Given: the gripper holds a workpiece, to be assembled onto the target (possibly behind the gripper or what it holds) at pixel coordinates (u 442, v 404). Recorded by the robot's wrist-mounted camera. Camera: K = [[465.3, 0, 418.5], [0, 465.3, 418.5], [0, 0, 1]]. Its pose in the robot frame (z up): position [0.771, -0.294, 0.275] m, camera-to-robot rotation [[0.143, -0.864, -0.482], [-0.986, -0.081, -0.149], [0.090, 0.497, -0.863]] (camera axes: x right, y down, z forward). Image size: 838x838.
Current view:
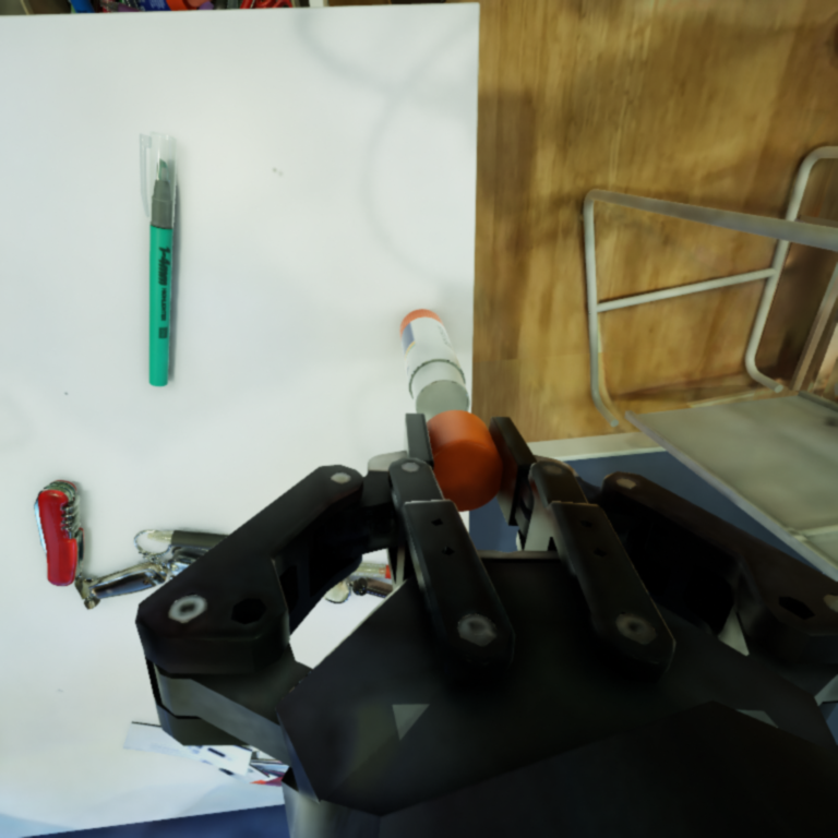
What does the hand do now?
Tilt the workpiece's back end 7 deg away from the camera, pivoting on its leading end. Then push it straight on.

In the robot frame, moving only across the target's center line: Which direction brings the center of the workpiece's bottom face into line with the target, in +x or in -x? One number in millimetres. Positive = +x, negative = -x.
-0.5

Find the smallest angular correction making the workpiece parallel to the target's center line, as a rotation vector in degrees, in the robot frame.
[3, -6, 0]

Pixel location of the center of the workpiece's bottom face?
[453, 443]

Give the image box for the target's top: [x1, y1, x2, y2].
[415, 379, 470, 428]

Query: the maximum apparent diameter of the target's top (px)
55 px

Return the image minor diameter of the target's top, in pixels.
47 px

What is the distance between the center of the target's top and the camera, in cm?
20.2 cm

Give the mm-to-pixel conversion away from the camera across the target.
2.0

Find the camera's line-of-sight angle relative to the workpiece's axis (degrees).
27 deg

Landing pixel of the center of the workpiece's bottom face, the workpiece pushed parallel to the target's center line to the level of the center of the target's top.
[442, 403]

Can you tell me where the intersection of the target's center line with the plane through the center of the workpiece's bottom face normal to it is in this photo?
[454, 444]
